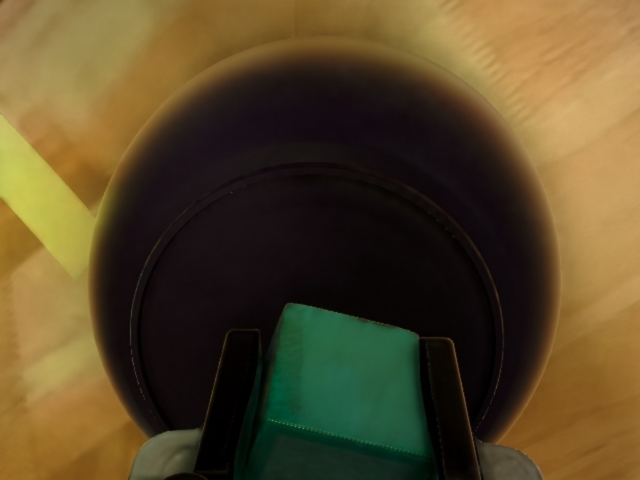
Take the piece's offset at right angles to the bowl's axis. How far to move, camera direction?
11.9 mm away from the camera.
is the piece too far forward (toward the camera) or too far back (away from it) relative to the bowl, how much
too far forward, 11.9 mm
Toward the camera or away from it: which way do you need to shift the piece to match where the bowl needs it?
Away
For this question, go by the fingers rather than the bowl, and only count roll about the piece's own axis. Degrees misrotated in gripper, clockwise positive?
+16°
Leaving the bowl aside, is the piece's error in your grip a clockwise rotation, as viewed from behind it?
Yes
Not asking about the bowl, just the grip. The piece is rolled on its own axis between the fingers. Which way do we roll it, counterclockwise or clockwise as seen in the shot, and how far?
Counterclockwise, 16°
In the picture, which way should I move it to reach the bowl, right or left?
left
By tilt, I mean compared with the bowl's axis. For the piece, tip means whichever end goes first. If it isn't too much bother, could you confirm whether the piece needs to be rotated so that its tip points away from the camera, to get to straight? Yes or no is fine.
Yes
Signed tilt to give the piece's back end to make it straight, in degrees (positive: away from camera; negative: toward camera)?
-19°
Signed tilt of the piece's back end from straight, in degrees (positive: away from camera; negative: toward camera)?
+19°
